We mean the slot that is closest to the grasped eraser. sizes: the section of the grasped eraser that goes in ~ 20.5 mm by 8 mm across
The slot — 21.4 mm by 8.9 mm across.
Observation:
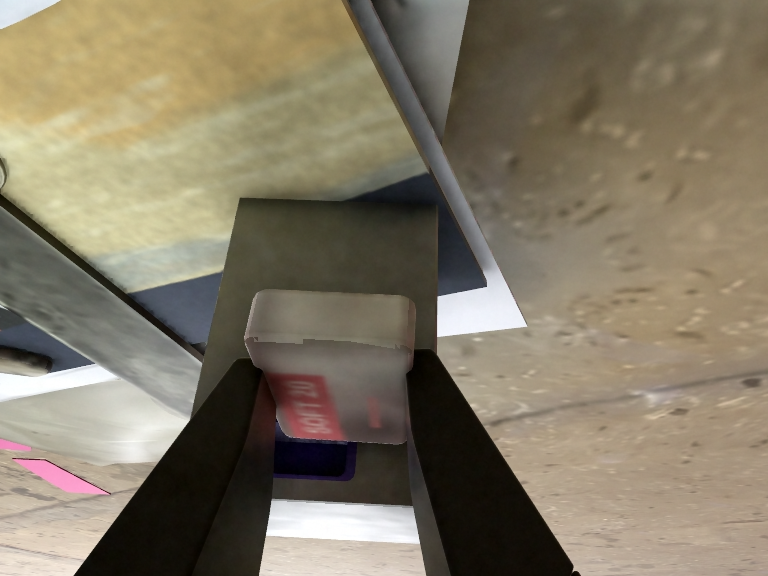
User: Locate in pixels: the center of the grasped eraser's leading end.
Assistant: (348, 419)

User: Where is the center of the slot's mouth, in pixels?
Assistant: (284, 447)

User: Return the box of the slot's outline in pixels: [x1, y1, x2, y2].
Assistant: [216, 419, 348, 477]

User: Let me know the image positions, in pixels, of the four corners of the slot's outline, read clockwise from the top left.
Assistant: (226, 419), (348, 425), (344, 477), (216, 470)

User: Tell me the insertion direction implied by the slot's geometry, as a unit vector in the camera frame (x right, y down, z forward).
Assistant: [0.01, 0.53, 0.85]

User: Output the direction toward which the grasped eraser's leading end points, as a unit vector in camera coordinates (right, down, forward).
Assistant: [0.02, 0.57, 0.82]

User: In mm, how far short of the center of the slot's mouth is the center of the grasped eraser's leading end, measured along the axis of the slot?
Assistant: 7 mm

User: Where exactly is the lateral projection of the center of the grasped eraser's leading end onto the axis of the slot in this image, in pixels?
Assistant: (278, 433)

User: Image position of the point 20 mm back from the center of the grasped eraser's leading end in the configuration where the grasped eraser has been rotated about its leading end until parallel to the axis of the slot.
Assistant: (340, 367)

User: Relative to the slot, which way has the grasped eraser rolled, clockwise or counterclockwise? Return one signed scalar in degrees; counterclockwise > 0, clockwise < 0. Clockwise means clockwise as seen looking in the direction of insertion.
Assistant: -1

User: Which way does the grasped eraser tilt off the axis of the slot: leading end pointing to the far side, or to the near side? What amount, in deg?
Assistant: 3° to the near side

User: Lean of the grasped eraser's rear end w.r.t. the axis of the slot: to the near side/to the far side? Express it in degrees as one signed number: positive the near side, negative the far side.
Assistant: -3

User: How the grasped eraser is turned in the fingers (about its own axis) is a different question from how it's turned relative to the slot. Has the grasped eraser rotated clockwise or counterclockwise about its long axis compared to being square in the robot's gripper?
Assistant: clockwise
